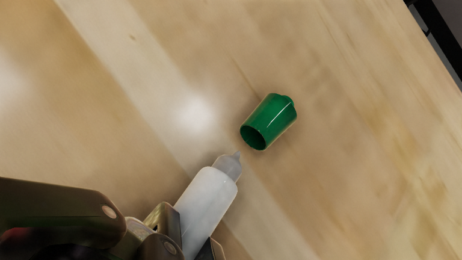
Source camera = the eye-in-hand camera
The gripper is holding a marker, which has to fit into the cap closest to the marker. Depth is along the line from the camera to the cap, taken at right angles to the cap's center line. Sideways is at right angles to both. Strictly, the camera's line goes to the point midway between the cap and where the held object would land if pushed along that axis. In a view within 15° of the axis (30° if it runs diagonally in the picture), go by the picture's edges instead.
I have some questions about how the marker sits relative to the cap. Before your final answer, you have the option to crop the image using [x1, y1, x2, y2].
[150, 60, 300, 210]
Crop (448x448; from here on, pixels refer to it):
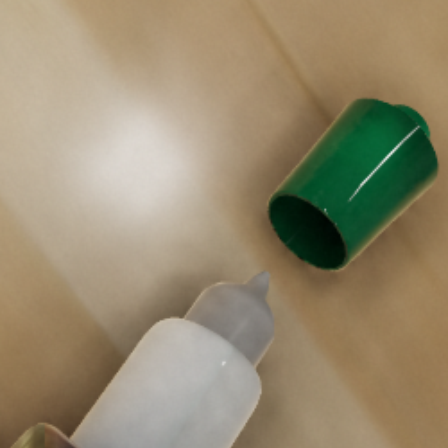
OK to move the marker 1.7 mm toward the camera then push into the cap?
Not yet. That move goes the wrong way. Tilt the marker's rear end 8° left, pivoting on its leading end. Shift the marker 1.7 mm away from the camera. Then guide it straight in.
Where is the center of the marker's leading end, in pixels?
[266, 273]
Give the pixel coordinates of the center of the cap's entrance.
[307, 232]
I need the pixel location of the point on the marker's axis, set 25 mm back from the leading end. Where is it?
[170, 414]
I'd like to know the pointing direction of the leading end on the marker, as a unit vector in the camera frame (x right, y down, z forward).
[0.51, -0.71, 0.48]
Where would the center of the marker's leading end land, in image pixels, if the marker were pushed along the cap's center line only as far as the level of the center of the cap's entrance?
[310, 226]
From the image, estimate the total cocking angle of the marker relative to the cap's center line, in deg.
8°
